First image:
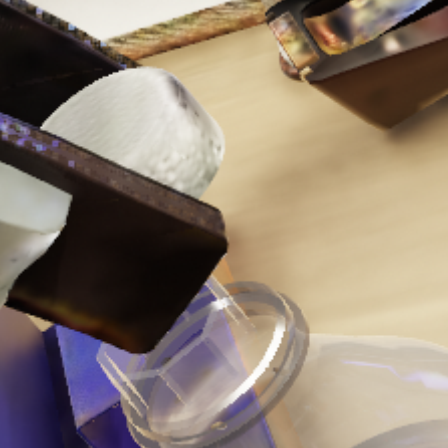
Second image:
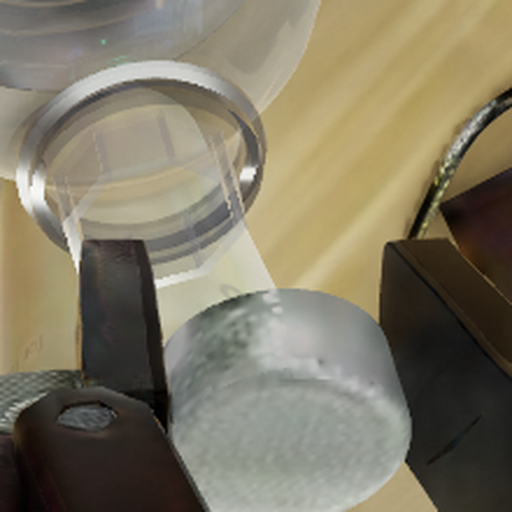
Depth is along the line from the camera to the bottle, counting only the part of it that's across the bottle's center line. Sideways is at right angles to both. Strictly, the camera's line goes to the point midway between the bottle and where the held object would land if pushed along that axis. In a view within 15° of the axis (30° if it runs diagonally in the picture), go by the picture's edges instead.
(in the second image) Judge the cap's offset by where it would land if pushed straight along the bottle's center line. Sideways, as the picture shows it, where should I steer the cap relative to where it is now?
Further left

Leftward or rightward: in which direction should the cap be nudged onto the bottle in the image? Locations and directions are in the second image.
Leftward

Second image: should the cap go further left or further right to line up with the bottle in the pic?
further left

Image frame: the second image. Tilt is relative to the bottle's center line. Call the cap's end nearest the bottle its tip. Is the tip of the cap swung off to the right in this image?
Yes.

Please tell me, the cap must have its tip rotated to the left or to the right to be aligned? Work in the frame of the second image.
To the left.

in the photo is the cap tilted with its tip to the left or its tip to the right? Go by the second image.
right

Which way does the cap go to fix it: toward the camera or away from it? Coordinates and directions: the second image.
Toward the camera, 11 mm.

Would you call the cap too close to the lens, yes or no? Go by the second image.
No

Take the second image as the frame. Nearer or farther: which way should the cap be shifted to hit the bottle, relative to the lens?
Nearer
